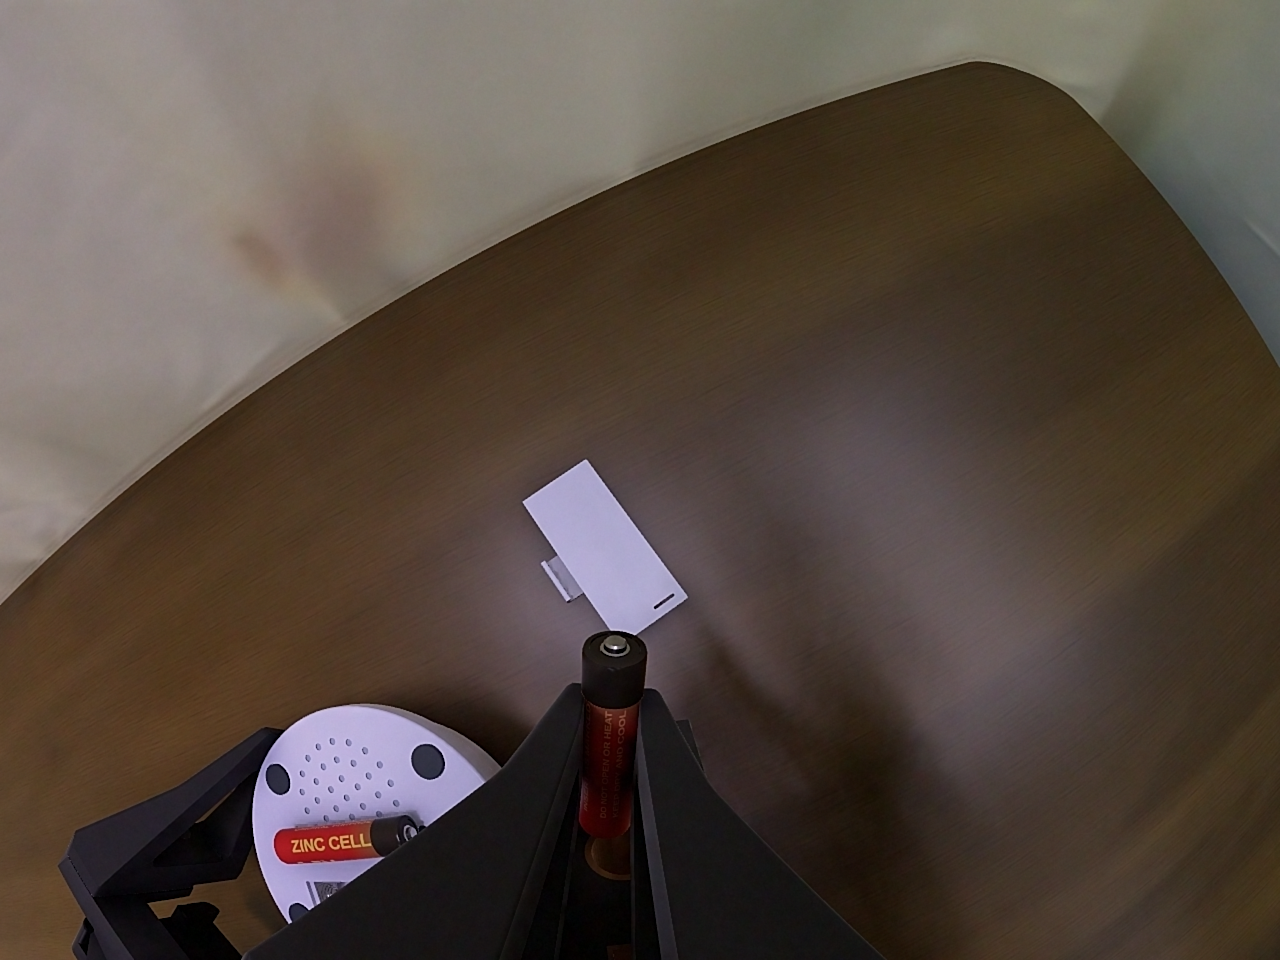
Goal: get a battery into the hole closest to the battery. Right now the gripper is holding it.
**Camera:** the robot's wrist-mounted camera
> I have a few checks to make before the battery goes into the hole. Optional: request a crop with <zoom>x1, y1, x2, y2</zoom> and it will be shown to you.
<zoom>470, 680, 730, 940</zoom>
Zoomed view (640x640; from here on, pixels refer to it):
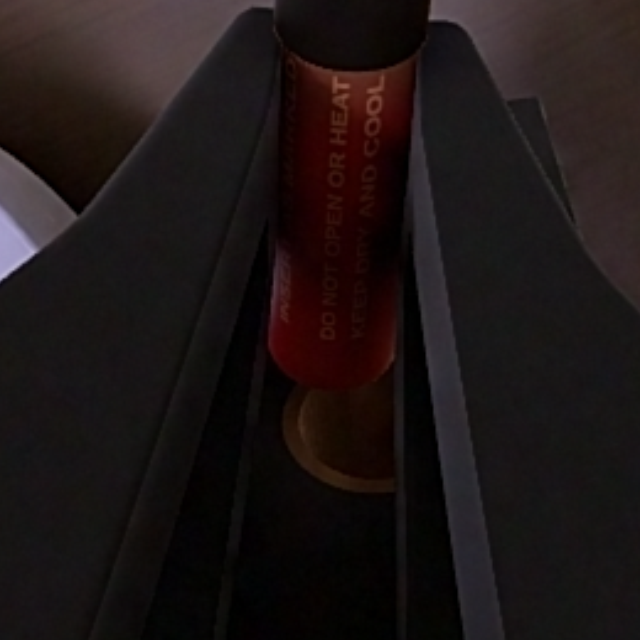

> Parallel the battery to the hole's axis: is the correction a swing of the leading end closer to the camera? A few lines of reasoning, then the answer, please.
If it were straight, the battery would be seen about 40° from end-on
It's seen about 39° from end-on
Its tail end leans 40 - 39 = 1° closer to the camera, so its leading end points farther from the camera
Answer: Yes

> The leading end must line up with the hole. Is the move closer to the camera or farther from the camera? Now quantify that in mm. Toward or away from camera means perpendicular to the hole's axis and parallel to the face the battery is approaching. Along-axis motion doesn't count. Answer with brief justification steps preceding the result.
Leading end at (332, 346), hole at (378, 417)
Gap along the axis ≈ 0.6 mm
Pushed straight in, it lands at (332, 350)
Its miss has a component of 70.6 px farther from the camera
Scale that way ≈ 9.55 px/mm
Offset = 70.6 / 9.55 = 7.4 mm
Answer: 7.4 mm closer

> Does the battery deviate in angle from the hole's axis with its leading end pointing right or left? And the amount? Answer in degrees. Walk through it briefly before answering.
Leading end at (332, 346)
30 mm back along its center line: (348, 74)
If it were straight, that would be at (303, 67)
The difference has a component of 43.6 px right
At about 14.74 px/mm, that's 43.6 / 14.74 = 3.0 mm
Its tail end leans asin(3.0 / 30) = 6° that way, so its leading end points left
Answer: 6° left
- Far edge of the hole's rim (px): (371, 360)
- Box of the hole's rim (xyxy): [298, 359, 457, 479]
